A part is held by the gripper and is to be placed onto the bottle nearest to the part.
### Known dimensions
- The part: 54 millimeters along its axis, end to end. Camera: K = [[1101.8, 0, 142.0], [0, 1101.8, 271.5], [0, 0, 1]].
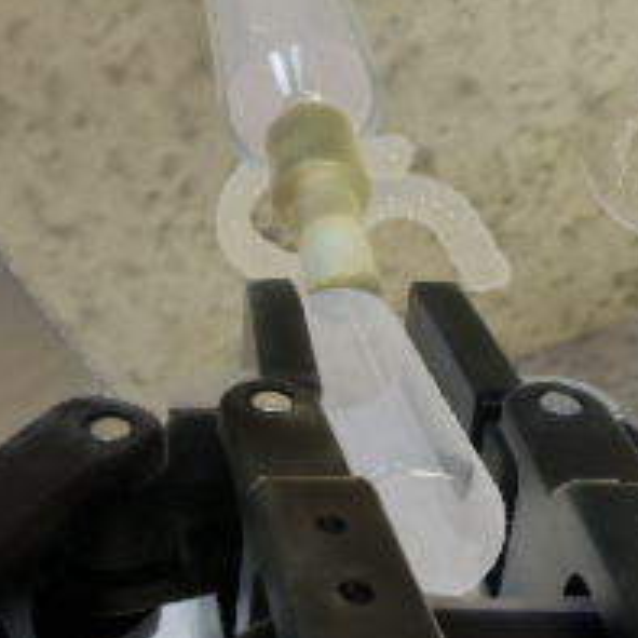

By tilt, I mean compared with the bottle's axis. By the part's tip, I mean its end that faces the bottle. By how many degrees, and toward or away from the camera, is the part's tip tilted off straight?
20 degrees, away from the camera.
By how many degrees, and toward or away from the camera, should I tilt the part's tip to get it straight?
20 degrees, toward the camera.
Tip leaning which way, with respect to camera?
Away from the camera.
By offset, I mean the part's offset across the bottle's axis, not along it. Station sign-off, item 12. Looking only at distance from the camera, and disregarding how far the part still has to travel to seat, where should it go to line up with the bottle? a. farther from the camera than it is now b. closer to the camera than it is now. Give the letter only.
b
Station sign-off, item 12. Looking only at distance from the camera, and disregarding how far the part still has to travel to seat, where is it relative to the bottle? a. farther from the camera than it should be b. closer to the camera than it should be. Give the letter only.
a
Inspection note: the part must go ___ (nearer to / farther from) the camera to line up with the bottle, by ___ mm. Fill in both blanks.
Nearer to, 2.1 mm
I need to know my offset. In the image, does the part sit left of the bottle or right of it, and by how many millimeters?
Left of it, 3.0 mm
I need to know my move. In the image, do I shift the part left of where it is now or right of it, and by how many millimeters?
Right of it, 3.0 mm
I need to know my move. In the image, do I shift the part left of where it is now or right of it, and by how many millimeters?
Right of it, 3.0 mm
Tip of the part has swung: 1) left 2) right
1
